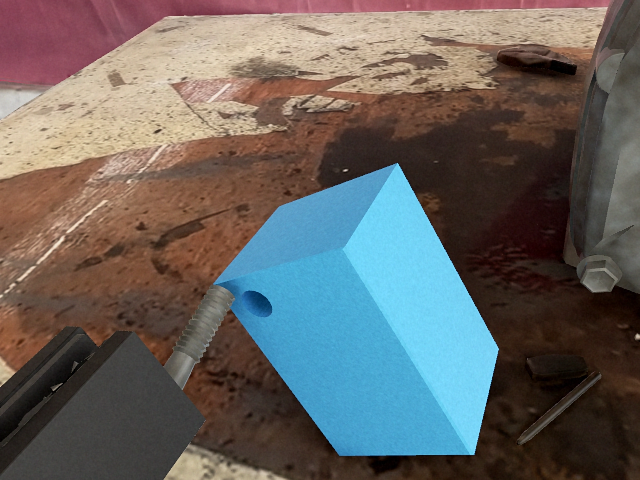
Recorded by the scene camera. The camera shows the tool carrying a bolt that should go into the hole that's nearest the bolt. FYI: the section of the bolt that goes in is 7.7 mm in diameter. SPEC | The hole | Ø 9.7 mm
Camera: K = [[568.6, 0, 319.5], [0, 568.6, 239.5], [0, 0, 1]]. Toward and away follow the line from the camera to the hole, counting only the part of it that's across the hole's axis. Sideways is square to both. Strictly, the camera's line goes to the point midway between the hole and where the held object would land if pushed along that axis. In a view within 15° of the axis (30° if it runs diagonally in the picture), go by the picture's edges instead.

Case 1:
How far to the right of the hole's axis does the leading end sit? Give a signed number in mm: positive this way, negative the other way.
-9.3
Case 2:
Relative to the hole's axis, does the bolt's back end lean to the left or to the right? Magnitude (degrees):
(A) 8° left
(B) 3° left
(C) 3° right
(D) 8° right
D
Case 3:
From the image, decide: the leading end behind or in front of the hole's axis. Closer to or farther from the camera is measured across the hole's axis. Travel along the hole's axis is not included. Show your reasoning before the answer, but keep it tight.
Leading end at (222, 293), hole at (256, 304)
Gap along the axis ≈ 4.9 mm
Pushed straight in, it lands at (231, 282)
Its miss has a component of 2.1 px toward the viewer
Scale that way ≈ 2.24 px/mm
Offset = 2.1 / 2.24 = 0.9 mm
Answer: In front
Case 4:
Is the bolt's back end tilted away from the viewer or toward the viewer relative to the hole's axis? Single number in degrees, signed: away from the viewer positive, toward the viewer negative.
14
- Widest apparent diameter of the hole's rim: 35 px
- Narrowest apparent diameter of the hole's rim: 22 px
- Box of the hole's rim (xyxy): [241, 290, 272, 317]
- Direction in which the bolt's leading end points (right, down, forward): [0.38, -0.76, 0.53]
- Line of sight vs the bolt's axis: 68°
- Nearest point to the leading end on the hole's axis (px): (248, 315)
